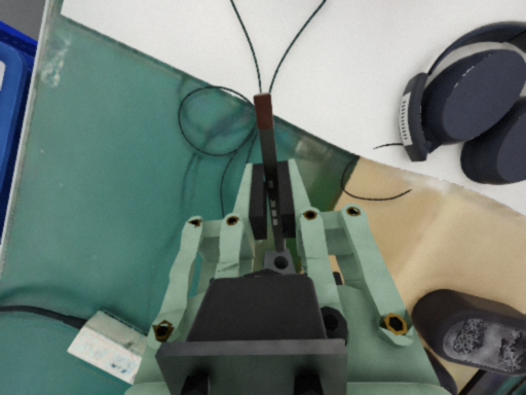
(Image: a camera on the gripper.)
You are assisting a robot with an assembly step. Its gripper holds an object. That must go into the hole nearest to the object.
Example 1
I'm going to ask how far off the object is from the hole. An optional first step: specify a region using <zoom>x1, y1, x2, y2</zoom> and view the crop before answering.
<zoom>220, 180, 330, 290</zoom>
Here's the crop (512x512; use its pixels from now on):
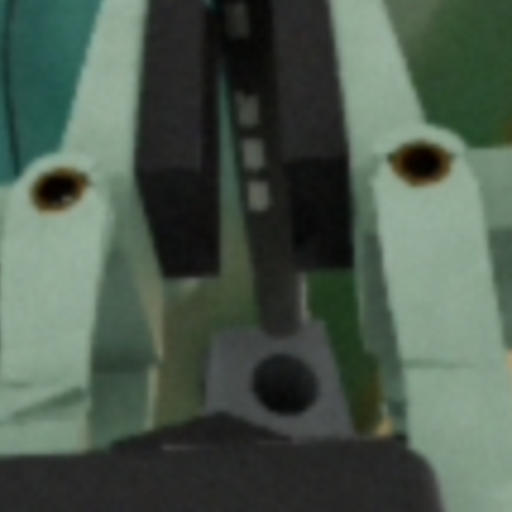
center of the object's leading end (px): (282, 321)
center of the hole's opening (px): (285, 383)
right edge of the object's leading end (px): (307, 324)
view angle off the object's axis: 42.1 degrees
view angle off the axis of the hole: 32.6 degrees
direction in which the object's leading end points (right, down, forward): [0.13, 0.83, 0.55]
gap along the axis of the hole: 23.3 mm
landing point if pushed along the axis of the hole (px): (269, 383)
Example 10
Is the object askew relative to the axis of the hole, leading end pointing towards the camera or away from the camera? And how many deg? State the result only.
towards, 4.3 degrees
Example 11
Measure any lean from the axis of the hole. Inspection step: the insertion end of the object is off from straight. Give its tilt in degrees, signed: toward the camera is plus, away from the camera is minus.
4.3°
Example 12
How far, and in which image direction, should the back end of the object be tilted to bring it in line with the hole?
12.8° to the right
